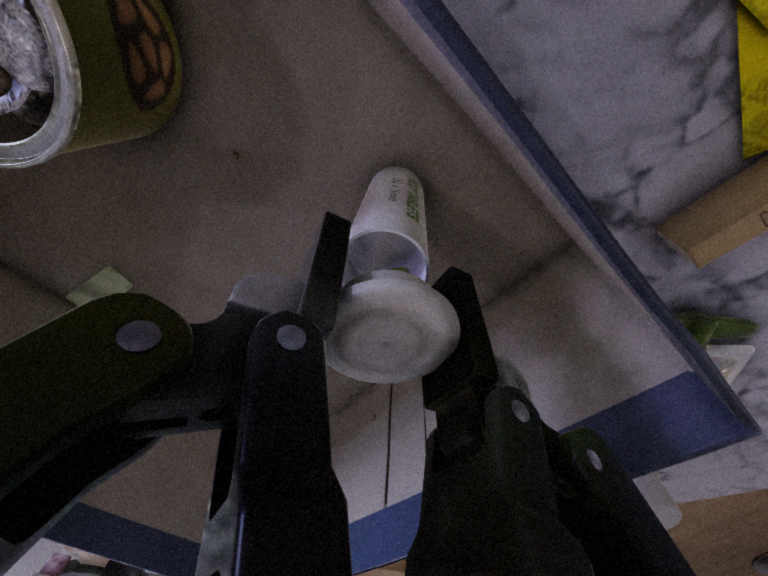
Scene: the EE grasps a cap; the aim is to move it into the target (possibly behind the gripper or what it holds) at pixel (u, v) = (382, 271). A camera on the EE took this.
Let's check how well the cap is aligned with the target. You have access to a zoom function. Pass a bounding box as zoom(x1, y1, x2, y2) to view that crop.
zoom(310, 190, 520, 400)
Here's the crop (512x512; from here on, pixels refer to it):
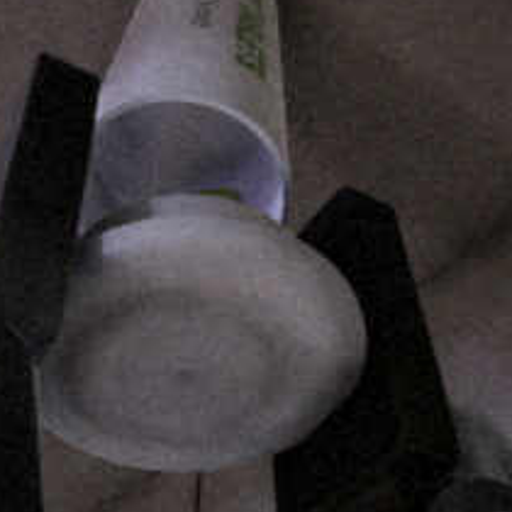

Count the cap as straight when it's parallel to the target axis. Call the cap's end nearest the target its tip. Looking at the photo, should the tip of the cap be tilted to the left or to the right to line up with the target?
To the right.

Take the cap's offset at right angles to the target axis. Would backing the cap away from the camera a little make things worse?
No

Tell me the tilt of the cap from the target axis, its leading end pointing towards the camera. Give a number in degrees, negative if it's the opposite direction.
+7

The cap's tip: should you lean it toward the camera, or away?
away

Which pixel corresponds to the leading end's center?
(186, 295)

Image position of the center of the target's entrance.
(177, 199)

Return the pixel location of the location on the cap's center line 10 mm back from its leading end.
(188, 365)

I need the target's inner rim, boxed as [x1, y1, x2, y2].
[71, 101, 284, 285]

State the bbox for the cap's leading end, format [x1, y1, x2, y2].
[60, 194, 311, 377]

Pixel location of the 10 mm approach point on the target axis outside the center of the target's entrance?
(170, 240)

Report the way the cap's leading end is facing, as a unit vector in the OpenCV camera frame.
[-0.02, -0.64, 0.77]

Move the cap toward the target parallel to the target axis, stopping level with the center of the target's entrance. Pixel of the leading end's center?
(198, 197)
